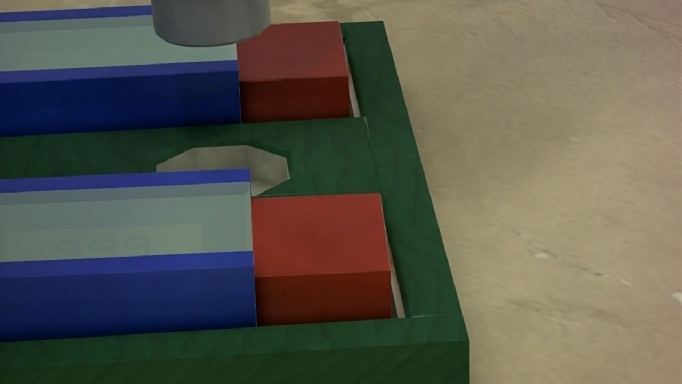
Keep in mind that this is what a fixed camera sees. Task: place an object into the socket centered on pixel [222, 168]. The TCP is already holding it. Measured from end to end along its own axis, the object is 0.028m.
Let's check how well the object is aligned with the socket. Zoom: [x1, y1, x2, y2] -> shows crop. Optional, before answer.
[120, 0, 410, 290]
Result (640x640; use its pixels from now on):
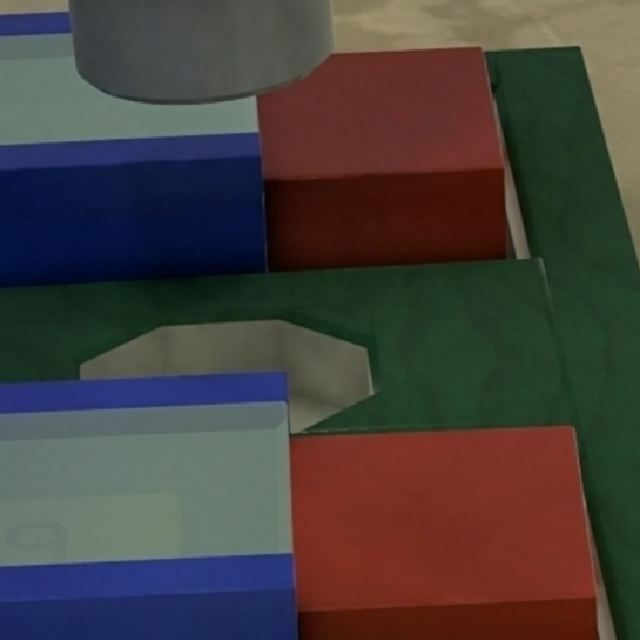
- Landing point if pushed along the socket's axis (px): (220, 328)

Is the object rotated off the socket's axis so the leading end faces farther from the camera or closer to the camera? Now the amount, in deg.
1 degree closer
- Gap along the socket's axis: 29.0 mm

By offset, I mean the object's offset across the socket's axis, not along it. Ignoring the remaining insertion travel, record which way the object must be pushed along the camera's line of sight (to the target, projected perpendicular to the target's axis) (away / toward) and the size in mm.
Toward, 11.0 mm

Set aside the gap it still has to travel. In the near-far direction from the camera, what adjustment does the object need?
Move it nearer the camera.

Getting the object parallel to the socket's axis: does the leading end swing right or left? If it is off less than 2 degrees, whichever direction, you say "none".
Left

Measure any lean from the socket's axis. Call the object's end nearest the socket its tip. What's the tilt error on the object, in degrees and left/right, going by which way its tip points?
3° right
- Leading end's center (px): (206, 61)

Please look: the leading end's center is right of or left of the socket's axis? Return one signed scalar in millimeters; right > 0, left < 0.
-0.3

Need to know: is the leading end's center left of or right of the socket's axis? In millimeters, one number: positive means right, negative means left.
-0.3
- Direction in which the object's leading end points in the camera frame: [0.08, 0.91, 0.41]
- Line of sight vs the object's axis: 70 degrees
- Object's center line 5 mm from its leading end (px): (201, 14)
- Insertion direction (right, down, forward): [0.03, 0.91, 0.42]
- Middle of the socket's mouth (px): (225, 372)
